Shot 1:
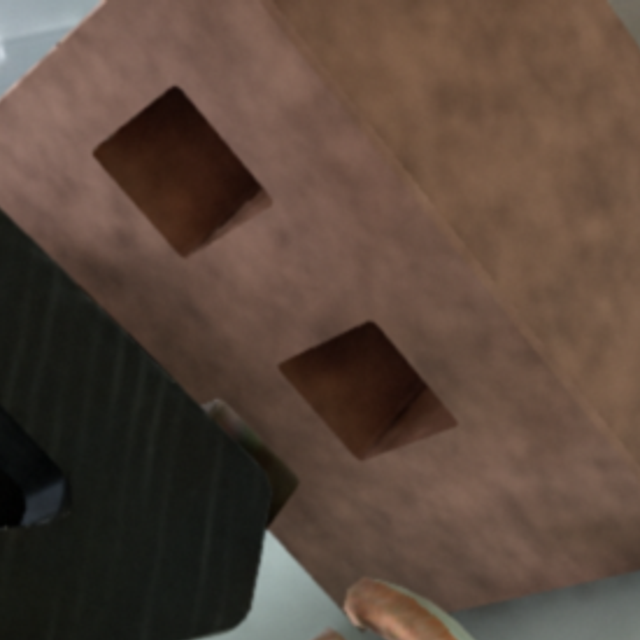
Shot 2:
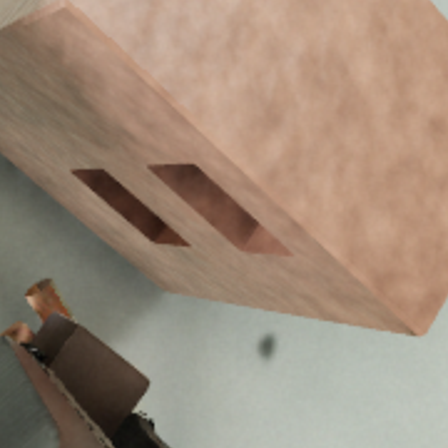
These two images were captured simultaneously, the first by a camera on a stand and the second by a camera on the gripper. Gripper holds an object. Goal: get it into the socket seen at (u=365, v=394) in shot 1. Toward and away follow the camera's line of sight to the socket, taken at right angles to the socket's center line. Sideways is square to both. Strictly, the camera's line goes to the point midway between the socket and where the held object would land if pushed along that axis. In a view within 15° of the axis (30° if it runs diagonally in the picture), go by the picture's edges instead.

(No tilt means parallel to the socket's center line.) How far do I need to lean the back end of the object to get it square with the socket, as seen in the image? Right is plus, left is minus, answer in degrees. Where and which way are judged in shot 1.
-4°
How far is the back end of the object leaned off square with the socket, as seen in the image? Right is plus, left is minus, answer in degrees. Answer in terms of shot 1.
4°
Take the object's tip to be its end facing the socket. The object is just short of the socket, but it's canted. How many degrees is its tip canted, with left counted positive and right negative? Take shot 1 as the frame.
+4°
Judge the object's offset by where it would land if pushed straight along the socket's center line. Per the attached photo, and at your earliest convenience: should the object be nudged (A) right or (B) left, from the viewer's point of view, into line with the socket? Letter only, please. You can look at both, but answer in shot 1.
A
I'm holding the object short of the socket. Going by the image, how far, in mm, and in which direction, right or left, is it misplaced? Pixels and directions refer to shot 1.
5 mm, left
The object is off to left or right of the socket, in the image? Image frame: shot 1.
Left
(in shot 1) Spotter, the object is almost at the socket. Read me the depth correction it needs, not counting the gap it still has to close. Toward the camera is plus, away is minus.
-6 mm
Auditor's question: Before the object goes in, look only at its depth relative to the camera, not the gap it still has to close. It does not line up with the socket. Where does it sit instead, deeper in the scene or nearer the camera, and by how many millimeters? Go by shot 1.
Nearer the camera, 6 mm
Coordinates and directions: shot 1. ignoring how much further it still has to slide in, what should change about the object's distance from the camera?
make it farther
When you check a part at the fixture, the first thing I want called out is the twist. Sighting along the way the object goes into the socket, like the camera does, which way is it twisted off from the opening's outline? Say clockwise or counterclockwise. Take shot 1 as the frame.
clockwise
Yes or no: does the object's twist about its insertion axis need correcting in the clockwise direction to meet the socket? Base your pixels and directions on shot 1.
No
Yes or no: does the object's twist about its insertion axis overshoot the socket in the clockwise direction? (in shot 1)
Yes
